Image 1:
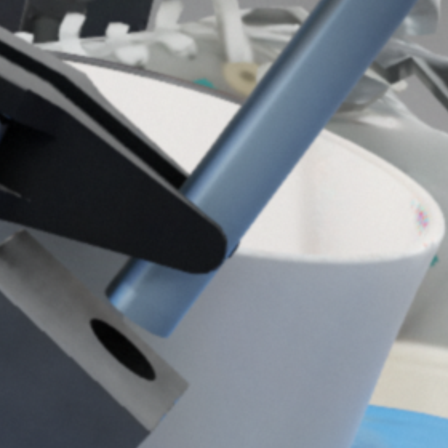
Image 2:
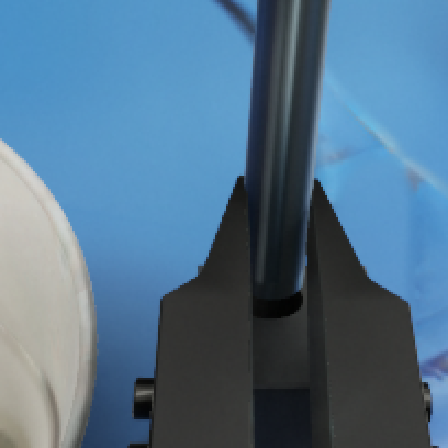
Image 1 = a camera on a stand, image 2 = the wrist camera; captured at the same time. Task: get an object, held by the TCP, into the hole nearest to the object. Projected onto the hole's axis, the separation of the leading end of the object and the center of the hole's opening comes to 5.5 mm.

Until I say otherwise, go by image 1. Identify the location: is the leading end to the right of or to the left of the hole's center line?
left
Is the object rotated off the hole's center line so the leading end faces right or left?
right
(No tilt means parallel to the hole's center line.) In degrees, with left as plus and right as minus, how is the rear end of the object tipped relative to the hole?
+6°
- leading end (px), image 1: (137, 313)
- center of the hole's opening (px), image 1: (123, 349)
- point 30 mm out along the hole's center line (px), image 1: (260, 202)
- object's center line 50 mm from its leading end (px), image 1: (340, 38)
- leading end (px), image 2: (270, 277)
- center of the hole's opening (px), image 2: (267, 297)
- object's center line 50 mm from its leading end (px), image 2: (292, 19)
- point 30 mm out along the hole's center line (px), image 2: (279, 145)
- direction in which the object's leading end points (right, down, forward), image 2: [-0.08, 0.90, 0.42]
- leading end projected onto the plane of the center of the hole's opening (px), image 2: (268, 304)
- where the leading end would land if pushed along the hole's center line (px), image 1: (112, 339)
